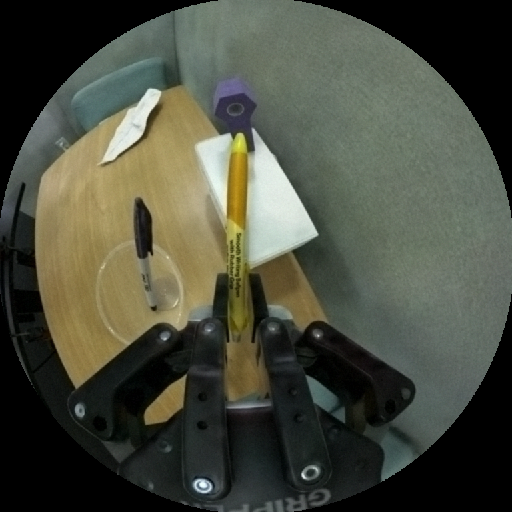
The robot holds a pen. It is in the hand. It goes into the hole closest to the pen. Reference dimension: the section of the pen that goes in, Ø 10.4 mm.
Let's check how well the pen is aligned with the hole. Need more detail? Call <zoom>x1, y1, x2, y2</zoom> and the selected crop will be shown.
<zoom>190, 70, 320, 200</zoom>
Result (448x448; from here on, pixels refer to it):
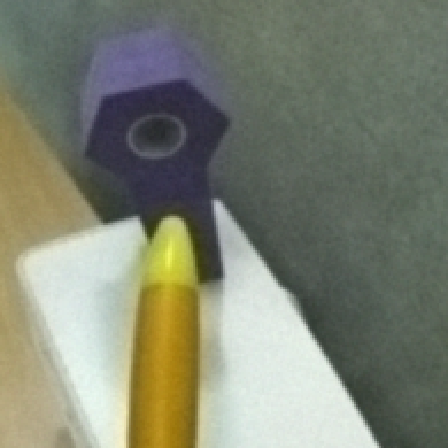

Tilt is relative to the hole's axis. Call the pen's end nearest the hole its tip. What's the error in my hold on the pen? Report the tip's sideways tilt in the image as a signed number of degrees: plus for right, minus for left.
10.6°

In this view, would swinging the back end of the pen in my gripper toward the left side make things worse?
Yes

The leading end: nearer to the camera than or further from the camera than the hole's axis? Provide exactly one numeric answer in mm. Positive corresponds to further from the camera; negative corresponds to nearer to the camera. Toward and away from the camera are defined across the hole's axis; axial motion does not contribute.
-0.4

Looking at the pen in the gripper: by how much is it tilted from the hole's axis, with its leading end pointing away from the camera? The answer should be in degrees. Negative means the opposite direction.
-16.5

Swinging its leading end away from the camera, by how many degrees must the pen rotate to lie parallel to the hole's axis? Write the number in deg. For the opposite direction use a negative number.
16.5
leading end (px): [172, 221]
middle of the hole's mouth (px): [156, 136]
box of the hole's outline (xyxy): [130, 116, 182, 155]
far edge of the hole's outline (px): [160, 155]
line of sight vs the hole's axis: 34.0 deg
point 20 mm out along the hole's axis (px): [166, 187]
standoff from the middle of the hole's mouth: 31.6 mm
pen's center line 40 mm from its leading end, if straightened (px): [202, 389]
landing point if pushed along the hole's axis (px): [157, 135]
